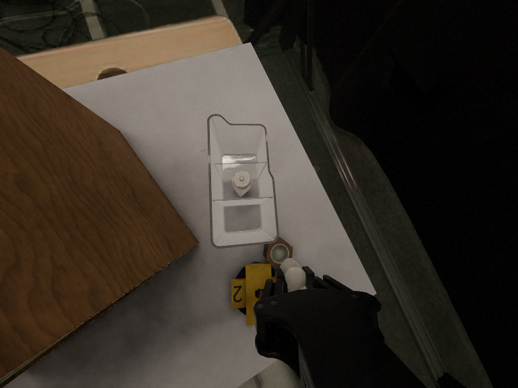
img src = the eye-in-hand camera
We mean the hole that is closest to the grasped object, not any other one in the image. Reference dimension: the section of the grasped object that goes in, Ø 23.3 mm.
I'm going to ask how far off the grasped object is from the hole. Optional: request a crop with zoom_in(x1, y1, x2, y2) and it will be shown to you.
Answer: zoom_in(220, 200, 320, 300)
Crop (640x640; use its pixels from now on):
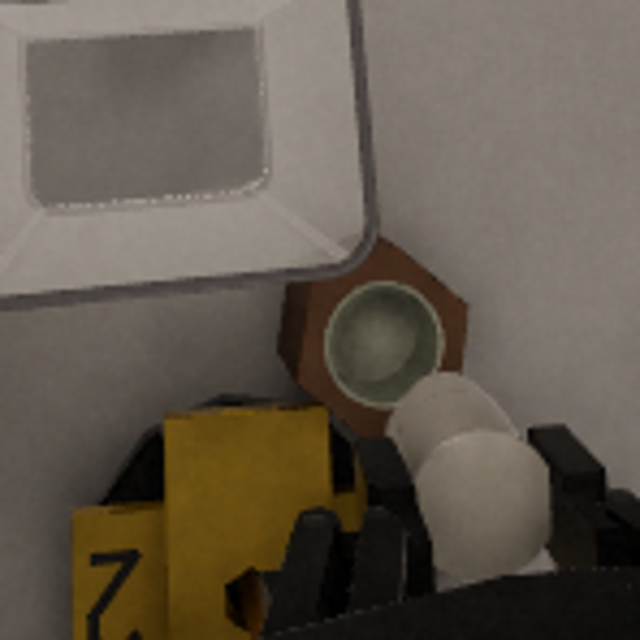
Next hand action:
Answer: Swing the grasped object's back end 4° right and 8° up in the image, pivoting on its leading end. Move the grasped object 7 mm left and 13 mm up in the image. Then push it straight in.
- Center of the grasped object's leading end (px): (445, 431)
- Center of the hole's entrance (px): (384, 344)
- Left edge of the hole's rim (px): (329, 346)
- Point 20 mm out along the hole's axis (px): (411, 370)
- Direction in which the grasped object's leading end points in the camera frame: [-0.05, 0.00, 1.00]
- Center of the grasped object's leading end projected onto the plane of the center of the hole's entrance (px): (419, 404)
